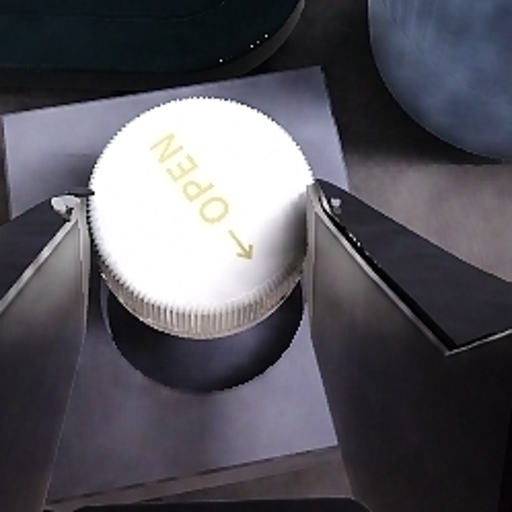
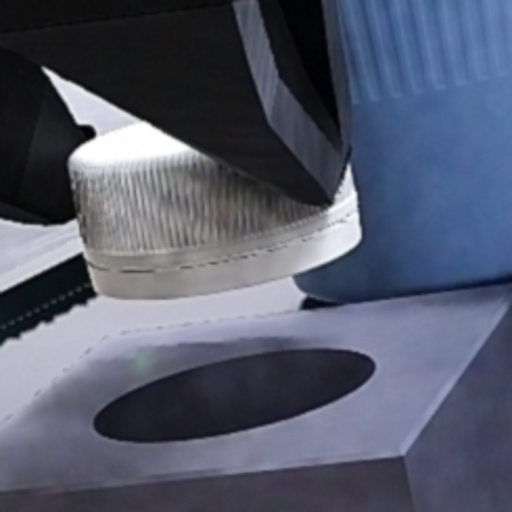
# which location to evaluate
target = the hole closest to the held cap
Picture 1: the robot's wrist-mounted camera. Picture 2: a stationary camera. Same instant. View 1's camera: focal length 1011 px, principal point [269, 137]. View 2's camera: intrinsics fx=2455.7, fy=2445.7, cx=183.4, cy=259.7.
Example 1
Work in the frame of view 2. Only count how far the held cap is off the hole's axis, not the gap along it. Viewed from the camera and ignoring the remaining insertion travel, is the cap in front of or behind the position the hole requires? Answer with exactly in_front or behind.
behind
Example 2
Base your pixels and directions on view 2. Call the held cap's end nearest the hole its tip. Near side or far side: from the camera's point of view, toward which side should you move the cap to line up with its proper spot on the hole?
Near side
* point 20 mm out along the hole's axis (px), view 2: [195, 218]
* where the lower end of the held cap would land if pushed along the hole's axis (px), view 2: [253, 381]
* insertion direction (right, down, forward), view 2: [0.21, 0.96, 0.20]
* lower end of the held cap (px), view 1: [203, 234]
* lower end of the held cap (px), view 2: [227, 261]
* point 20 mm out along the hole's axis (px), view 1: [199, 251]
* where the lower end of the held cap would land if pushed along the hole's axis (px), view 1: [205, 260]
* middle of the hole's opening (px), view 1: [203, 287]
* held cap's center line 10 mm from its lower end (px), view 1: [202, 212]
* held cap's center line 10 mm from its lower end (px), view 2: [209, 173]
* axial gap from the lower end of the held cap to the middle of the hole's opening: 13.9 mm
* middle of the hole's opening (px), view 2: [233, 393]
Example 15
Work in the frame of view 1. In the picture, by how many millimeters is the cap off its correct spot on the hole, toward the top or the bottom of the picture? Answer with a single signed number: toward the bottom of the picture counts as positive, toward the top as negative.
-4.3 mm
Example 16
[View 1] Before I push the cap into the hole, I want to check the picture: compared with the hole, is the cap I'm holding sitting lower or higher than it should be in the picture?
higher
